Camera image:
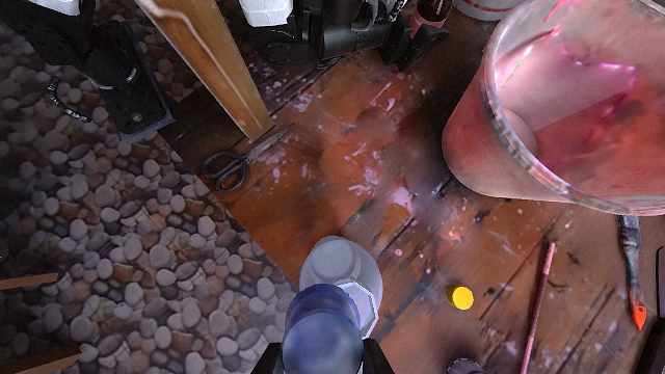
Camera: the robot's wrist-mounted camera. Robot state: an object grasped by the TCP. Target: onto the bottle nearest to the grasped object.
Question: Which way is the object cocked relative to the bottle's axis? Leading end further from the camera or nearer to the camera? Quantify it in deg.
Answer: nearer, 9°
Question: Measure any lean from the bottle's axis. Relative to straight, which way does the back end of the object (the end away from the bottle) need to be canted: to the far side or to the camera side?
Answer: Camera side
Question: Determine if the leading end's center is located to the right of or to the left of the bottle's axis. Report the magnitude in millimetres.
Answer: left, 12.8 mm
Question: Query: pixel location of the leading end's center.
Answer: [322, 321]
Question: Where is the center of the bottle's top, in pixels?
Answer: [350, 312]
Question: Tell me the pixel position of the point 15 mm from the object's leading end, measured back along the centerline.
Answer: [322, 343]
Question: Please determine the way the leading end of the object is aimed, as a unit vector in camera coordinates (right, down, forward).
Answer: [-0.03, 0.04, 1.00]
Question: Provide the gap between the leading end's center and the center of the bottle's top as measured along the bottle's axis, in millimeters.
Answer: 4.6 mm
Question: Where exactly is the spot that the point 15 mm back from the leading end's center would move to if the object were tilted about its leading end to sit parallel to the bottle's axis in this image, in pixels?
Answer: [322, 337]
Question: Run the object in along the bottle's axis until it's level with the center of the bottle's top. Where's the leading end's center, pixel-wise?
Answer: [322, 317]
